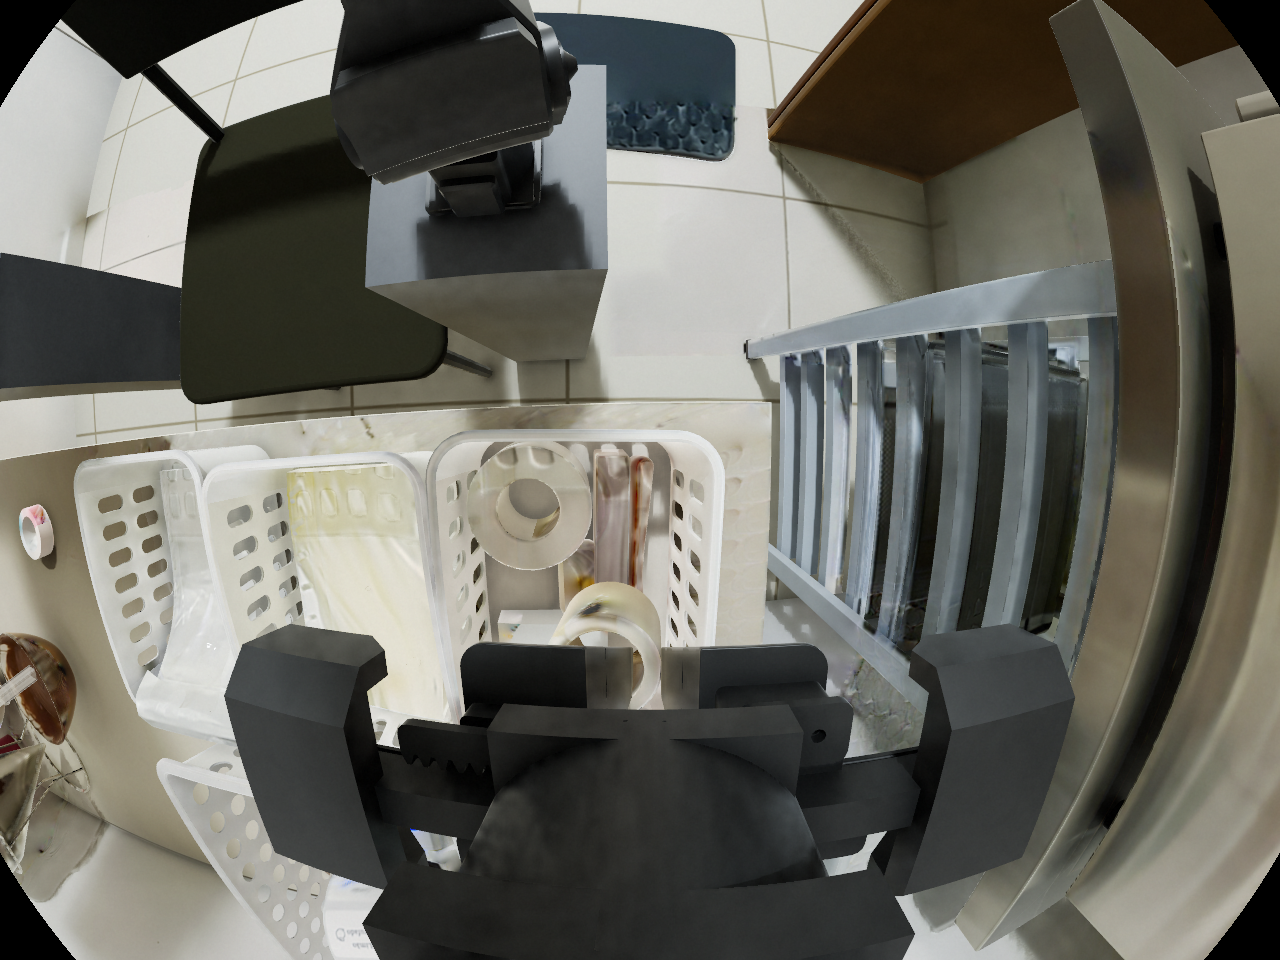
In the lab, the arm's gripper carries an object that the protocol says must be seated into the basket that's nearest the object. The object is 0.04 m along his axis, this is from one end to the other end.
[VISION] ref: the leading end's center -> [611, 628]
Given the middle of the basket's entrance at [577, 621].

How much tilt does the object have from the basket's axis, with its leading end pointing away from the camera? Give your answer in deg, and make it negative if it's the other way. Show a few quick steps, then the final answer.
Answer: If it were straight, the object would be seen about 27° from end-on
It's seen about 21° from end-on
Its back end leans 27 - 21 = 6° towards the camera, so its leading end points away from the camera
Answer: 6
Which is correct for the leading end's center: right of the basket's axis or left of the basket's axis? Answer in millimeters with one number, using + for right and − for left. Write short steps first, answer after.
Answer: Leading end at [611, 628], basket at [577, 621]
Gap along the axis ≈ 10.8 mm
Pushed straight in, it lands at [609, 617]
Its miss has a component of 32.4 px right
Scale that way ≈ 2.34 px/mm
Offset = 32.4 / 2.34 = 13.8 mm
Answer: 13.8
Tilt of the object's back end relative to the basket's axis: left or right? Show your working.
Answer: Leading end at [611, 628]
10 mm back along its center line: [609, 637]
If it were straight, that would be at [613, 639]
The difference has a component of 3.7 px left
At about 2.57 px/mm, that's 3.7 / 2.57 = 1.4 mm
Its back end leans asin(1.4 / 10) = 8° that way, so its leading end points right
Answer: Left
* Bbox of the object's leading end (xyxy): [563, 581, 660, 671]
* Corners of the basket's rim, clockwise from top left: [432, 441], [718, 441], [698, 749], [467, 755]
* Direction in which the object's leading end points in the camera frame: [0.03, -0.07, 1.00]
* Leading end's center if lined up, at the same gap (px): [577, 632]
